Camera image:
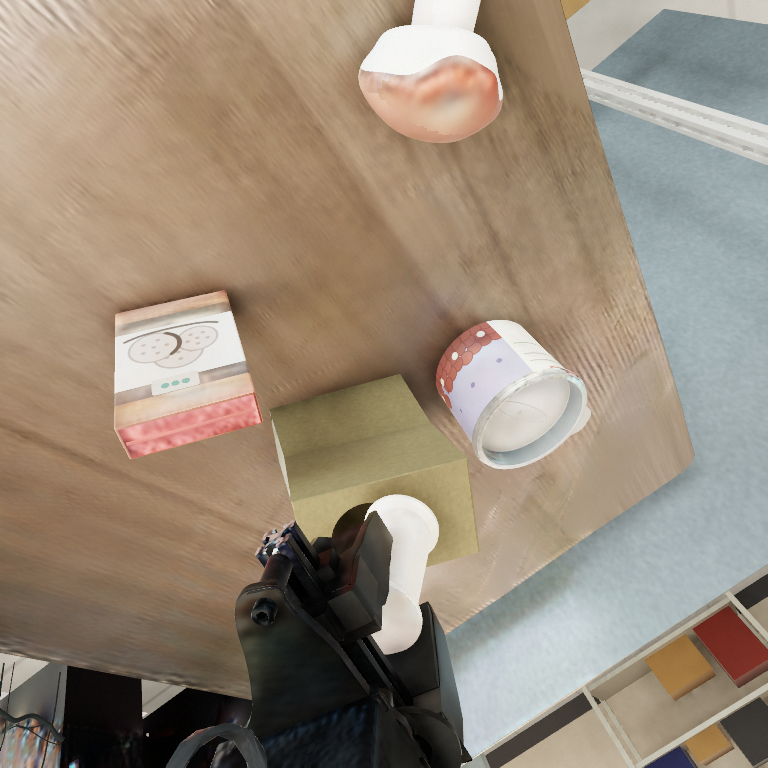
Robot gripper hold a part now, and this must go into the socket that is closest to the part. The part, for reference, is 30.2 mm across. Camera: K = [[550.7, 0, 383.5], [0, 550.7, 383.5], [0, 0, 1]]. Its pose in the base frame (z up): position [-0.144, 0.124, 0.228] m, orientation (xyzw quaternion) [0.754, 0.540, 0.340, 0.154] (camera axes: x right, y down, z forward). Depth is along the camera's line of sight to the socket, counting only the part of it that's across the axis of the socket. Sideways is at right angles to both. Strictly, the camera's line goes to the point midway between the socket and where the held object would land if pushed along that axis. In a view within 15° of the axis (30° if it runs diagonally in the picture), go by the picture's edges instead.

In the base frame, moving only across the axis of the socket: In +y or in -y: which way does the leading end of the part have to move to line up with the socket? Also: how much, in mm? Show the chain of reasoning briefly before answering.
Move right ≈ -14.3 mm, along [-0.06, 1.00, -0.03]
Move away from the camera ≈ 3.9 mm, along [0.89, 0.07, 0.44]
y: -14.3 × 1.0 + 3.9 × 0.07 = -14.0 mm
=> -y, 14.0 mm

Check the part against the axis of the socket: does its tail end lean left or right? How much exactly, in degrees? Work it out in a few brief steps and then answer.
Leading end at (401, 526)
20 mm back along its center line: (392, 558)
If it were straight, that would be at (415, 552)
The difference has a component of 24.0 px left
At about 2.72 px/mm, that's 24.0 / 2.72 = 8.8 mm
Its tail end leans asin(8.8 / 20) = 26° that way, so its leading end points right
=> left, 26°

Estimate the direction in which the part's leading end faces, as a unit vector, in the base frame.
[0.40, 0.44, -0.80]

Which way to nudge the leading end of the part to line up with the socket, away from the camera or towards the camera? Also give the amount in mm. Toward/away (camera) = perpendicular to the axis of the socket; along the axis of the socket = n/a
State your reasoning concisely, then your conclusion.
Leading end at (401, 526), socket at (367, 536)
Gap along the axis ≈ 11.6 mm
Pushed straight in, it lands at (394, 513)
Its miss has a component of 8.2 px towards the camera
Scale that way ≈ 2.09 px/mm
Offset = 8.2 / 2.09 = 3.9 mm
=> away, 3.9 mm

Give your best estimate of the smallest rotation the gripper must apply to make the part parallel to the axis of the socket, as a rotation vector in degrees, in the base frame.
[-24, 0, -12]

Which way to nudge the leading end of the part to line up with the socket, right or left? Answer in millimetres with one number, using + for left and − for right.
+14.3

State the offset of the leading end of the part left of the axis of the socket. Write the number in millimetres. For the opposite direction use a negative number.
-14.3

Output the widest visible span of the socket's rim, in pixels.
74 px

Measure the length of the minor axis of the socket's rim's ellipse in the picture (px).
64 px

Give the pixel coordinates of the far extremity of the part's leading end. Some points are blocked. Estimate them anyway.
(415, 556)

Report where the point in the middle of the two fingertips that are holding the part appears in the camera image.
(382, 577)

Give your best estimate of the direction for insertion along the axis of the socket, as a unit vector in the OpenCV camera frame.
[-0.23, -0.22, 0.95]

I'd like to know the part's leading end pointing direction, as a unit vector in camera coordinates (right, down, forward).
[0.20, -0.36, 0.91]

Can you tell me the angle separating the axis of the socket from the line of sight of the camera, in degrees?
31°

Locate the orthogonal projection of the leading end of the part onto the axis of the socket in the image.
(373, 550)
